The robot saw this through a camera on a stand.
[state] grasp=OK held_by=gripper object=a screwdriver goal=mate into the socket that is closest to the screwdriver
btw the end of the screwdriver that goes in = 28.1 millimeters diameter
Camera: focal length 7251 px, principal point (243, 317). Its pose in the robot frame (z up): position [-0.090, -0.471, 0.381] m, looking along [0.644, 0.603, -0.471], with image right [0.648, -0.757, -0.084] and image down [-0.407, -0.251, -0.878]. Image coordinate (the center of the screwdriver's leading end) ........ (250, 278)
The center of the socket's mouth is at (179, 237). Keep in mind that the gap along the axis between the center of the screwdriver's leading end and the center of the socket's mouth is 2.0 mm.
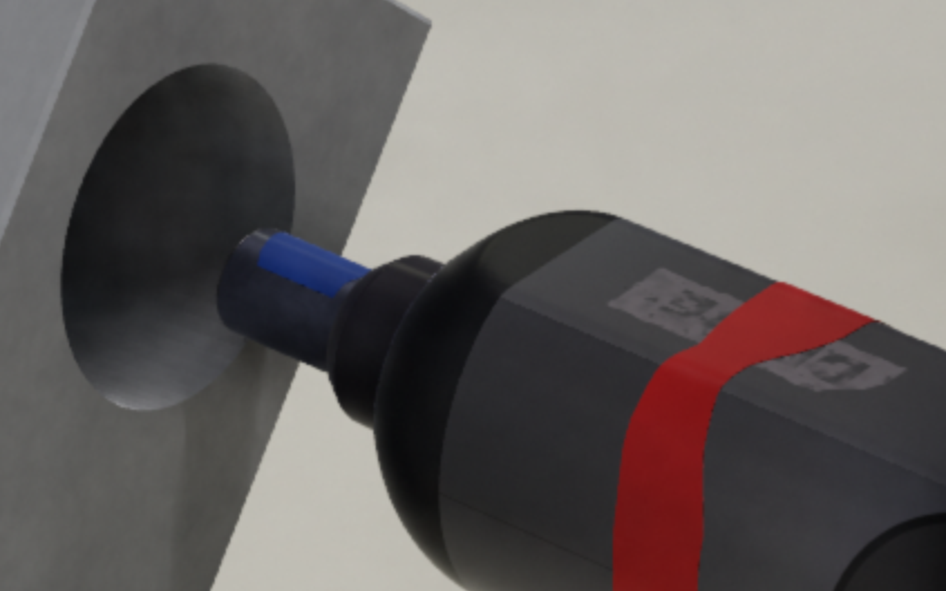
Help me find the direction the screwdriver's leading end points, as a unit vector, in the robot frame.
[0.00, 1.00, 0.09]
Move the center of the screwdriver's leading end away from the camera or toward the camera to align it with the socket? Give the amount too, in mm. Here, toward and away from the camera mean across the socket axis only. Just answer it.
Toward, 9.5 mm
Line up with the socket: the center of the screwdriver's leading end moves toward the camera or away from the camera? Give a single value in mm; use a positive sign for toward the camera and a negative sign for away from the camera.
9.5
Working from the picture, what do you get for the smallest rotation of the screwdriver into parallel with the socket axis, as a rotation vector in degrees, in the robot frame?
[-5, 0, 0]
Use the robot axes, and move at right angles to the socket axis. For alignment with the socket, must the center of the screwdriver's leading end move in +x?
No
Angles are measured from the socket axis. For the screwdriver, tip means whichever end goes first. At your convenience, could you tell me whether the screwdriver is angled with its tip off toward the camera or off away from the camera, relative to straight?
Toward
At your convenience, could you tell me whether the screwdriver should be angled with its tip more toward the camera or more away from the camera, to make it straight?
Away
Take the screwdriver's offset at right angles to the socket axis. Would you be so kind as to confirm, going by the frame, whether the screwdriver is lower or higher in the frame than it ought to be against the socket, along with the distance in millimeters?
Lower, 1.6 mm
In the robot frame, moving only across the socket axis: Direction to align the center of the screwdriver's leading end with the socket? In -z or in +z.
+z
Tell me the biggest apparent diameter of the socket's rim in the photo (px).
355 px
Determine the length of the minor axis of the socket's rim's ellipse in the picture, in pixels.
217 px
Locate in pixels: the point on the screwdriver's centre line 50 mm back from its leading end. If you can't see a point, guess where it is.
(681, 464)
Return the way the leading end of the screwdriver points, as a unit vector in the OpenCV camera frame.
[-0.76, -0.33, 0.56]
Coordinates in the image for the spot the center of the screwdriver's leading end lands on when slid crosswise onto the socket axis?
(196, 243)
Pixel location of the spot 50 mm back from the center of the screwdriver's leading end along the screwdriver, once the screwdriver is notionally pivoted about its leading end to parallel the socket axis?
(680, 419)
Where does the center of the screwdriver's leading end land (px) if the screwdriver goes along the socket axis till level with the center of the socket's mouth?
(234, 273)
